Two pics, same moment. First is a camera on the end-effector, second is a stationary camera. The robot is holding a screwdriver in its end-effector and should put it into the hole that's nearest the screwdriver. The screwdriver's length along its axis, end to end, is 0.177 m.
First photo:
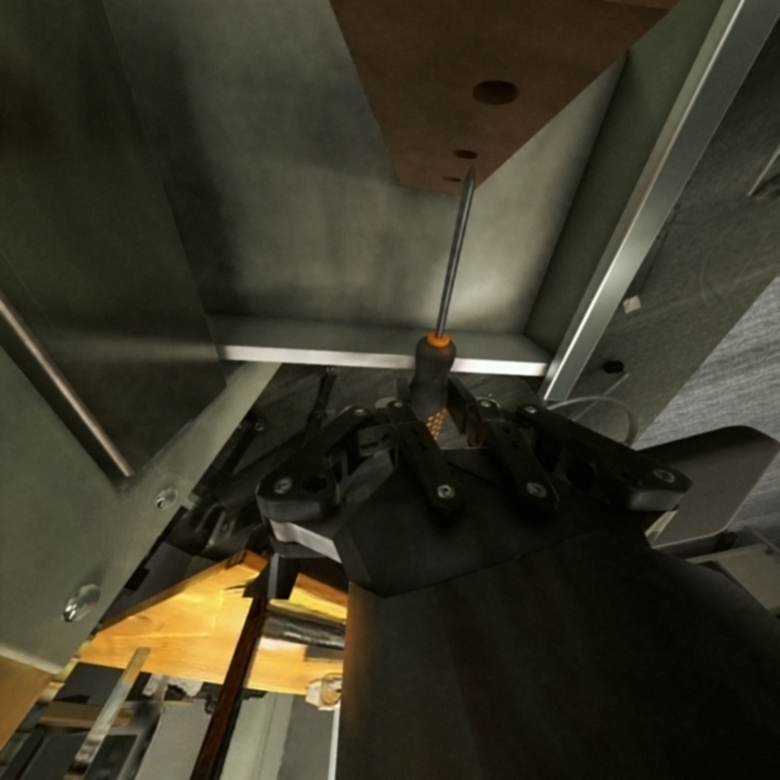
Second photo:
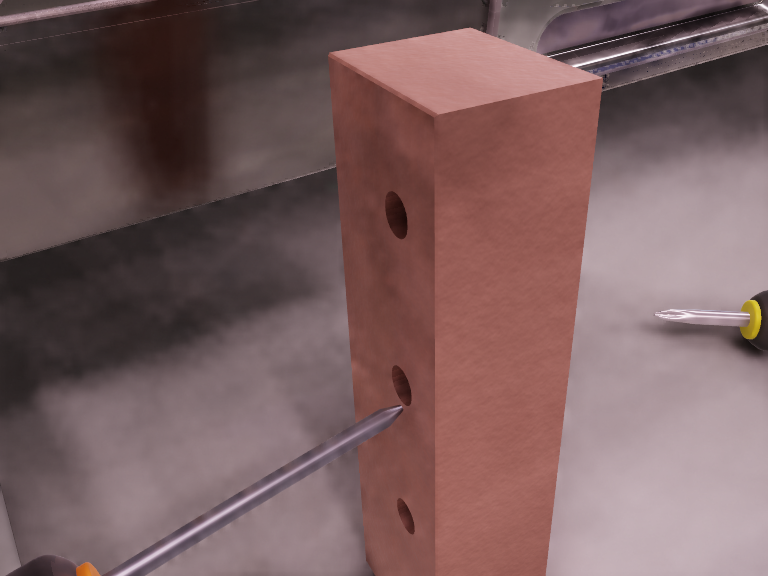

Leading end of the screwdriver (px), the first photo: (472, 166)
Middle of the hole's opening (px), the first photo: (464, 154)
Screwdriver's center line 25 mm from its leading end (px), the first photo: (456, 245)
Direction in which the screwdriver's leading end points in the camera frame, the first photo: [0.05, -0.73, -0.68]
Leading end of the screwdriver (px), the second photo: (401, 407)
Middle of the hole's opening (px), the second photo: (401, 385)
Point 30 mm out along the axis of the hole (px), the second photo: (275, 431)
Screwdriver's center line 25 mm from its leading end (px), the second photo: (303, 467)
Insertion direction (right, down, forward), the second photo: [0.89, -0.27, 0.37]
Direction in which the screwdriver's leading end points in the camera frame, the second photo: [0.83, -0.46, 0.31]
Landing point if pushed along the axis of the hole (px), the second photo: (410, 404)
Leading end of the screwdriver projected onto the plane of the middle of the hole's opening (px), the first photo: (474, 158)
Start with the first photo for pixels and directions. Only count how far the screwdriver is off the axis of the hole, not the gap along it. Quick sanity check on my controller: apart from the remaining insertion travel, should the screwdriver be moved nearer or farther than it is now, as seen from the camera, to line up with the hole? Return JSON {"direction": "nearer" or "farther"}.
{"direction": "nearer"}
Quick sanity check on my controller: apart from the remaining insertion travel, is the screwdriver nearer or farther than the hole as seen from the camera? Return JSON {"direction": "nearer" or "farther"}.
{"direction": "farther"}
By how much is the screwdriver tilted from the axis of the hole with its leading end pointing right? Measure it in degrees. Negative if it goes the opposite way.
-2.6
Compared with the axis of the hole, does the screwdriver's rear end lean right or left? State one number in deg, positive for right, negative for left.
2.6
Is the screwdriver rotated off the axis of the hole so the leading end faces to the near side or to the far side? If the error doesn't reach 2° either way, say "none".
Near side
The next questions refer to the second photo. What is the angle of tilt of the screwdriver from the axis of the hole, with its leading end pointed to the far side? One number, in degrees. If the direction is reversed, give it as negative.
-5.0
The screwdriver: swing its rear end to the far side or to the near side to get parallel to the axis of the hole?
Near side
